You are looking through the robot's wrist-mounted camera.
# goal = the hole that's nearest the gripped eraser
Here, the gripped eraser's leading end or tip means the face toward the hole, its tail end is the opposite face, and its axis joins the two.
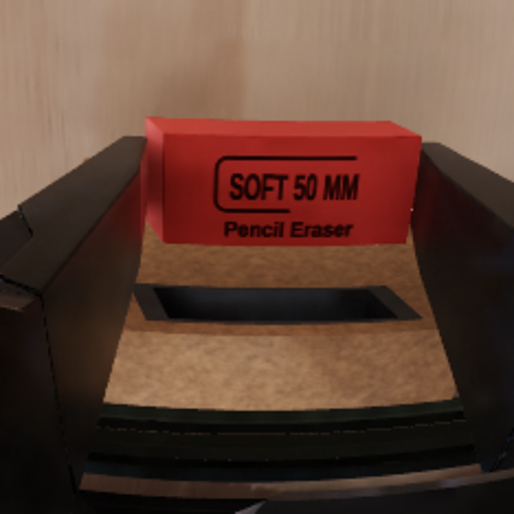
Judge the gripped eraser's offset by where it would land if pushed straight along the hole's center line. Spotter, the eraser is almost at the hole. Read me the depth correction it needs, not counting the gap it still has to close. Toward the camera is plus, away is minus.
-8.5 mm
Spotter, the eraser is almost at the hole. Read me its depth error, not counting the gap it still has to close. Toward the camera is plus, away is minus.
+8.5 mm
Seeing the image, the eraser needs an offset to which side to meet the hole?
The right
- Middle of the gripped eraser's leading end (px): (274, 236)
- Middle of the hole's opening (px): (273, 305)
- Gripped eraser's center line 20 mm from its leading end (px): (282, 129)
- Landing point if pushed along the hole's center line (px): (266, 331)
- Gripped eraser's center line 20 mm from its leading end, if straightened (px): (282, 128)
